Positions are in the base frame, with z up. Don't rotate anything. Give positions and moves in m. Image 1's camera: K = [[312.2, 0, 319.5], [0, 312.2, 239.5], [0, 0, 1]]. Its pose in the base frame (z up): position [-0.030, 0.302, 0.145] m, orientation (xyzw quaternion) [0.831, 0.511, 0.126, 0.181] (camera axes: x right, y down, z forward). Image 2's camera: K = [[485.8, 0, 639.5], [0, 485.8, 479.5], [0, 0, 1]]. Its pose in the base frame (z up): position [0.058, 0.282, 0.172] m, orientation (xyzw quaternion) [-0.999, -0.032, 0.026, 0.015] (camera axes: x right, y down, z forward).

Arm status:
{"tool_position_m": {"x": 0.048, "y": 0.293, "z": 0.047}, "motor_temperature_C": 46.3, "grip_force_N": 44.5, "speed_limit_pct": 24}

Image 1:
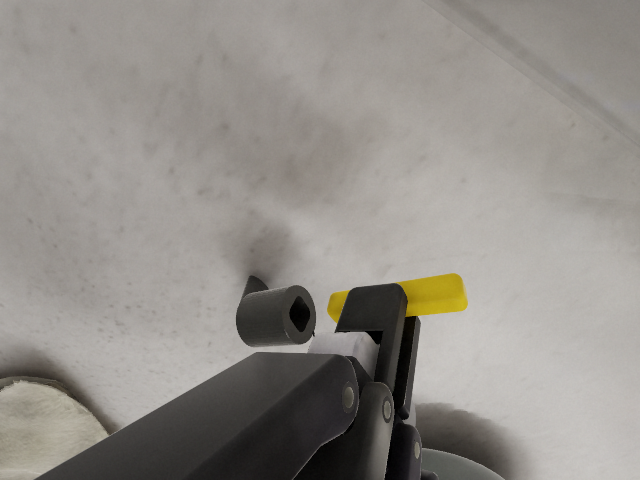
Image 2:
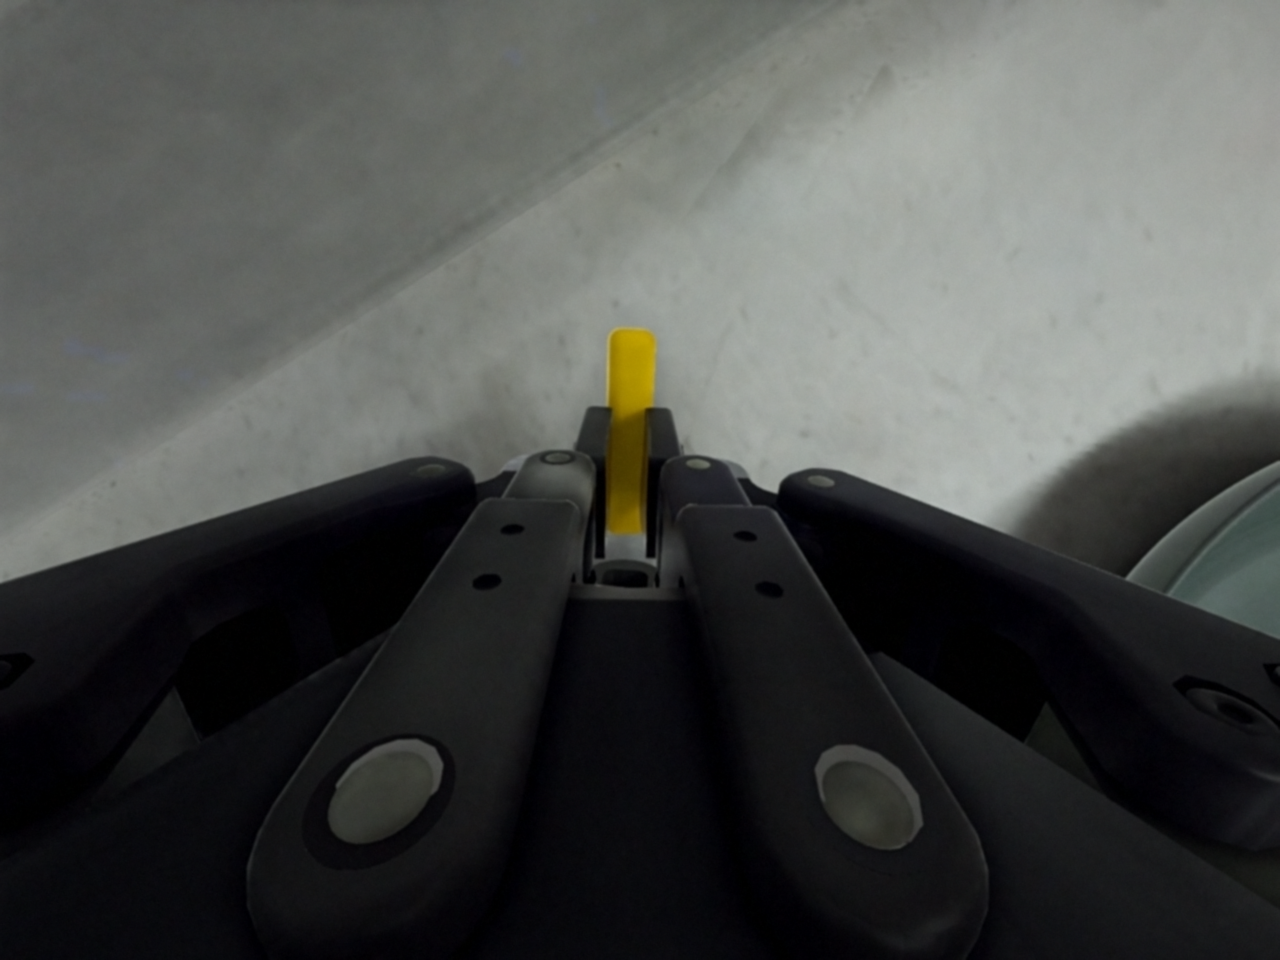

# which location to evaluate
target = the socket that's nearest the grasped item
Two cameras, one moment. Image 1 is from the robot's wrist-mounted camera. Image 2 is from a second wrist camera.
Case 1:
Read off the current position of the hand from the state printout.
{"x": 0.048, "y": 0.293, "z": 0.047}
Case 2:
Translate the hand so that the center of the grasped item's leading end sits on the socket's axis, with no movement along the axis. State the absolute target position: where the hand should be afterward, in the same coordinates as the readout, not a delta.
{"x": 0.048, "y": 0.293, "z": 0.047}
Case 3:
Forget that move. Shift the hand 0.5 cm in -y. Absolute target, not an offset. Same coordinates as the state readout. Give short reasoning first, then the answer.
Now at {"x": 0.048, "y": 0.293, "z": 0.047}
Move by {"x": 0.000, "y": -0.005, "z": 0.000}
x: 0.048 + 0.000 = 0.048
y: 0.293 - 0.005 = 0.288
z: 0.047 + 0.000 = 0.047
So: {"x": 0.048, "y": 0.288, "z": 0.047}
